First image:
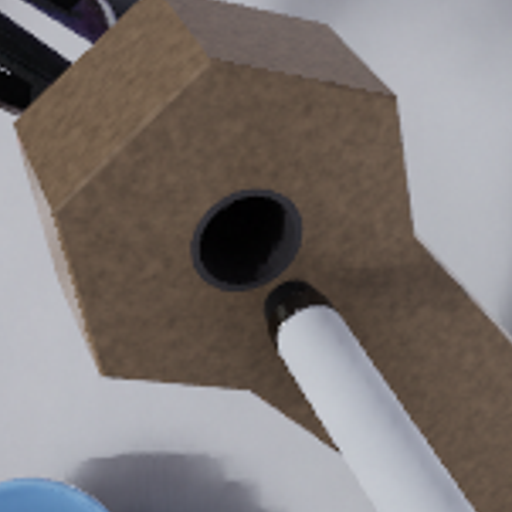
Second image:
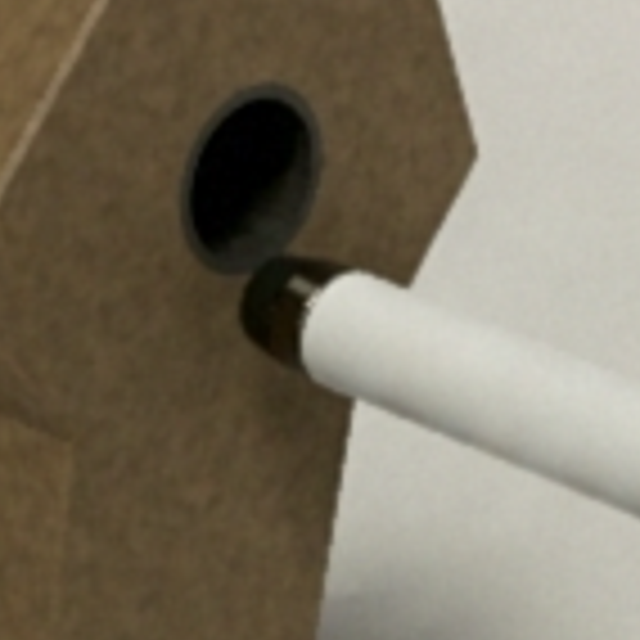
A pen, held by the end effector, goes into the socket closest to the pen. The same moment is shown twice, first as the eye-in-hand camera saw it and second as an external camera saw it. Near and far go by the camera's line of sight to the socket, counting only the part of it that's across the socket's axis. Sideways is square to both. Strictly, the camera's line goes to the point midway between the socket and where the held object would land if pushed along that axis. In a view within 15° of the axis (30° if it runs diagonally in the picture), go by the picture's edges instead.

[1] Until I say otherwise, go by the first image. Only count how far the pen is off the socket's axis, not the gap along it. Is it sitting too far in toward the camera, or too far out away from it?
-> Too far out away from it
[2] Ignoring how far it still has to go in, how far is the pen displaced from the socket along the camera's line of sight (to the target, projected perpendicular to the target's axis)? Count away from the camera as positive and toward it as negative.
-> +7.8 mm
